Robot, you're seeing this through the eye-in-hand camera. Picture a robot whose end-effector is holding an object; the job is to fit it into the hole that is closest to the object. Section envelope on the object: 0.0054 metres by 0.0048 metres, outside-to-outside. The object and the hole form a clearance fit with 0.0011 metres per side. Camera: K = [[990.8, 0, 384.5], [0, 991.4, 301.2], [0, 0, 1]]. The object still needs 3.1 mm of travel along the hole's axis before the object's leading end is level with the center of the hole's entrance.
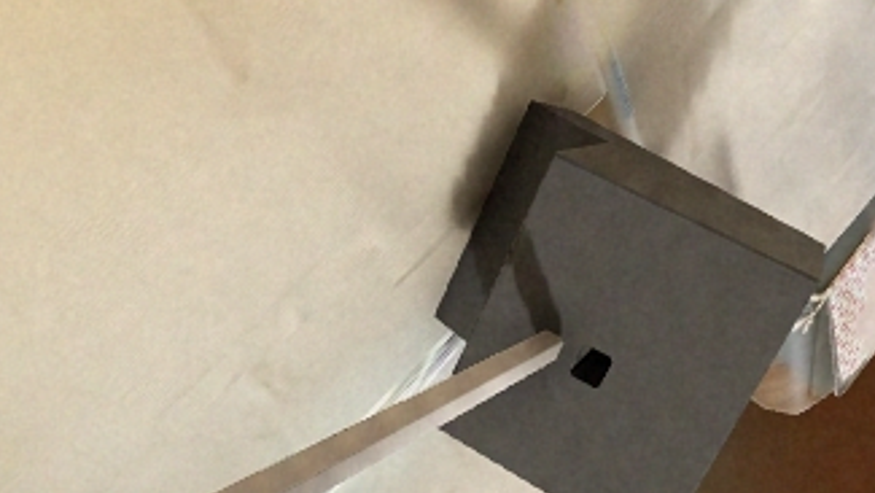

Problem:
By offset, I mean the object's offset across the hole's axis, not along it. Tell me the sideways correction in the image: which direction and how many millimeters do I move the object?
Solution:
Right, 8.2 mm
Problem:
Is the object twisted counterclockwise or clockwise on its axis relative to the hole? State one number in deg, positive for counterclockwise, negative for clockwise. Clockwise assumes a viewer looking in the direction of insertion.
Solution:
0
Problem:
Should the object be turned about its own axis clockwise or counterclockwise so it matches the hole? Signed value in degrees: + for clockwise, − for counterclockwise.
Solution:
0
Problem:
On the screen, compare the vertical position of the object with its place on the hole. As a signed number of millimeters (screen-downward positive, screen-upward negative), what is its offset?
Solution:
-4.4 mm
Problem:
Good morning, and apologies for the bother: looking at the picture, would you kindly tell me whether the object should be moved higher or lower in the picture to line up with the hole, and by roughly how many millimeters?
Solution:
Lower, by 4.4 mm
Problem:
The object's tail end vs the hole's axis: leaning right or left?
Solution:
Left
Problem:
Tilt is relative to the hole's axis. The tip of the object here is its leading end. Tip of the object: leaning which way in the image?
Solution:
Right
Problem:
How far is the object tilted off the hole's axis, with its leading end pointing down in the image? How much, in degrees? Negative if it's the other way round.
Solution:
1
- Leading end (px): (549, 345)
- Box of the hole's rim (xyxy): [567, 342, 614, 390]
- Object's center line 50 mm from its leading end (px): (443, 401)
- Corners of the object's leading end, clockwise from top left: (544, 328), (564, 340), (553, 362), (534, 350)
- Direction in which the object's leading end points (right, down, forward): [0.49, -0.15, 0.86]
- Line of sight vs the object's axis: 23°
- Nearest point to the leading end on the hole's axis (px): (587, 370)
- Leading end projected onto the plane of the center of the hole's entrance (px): (553, 342)
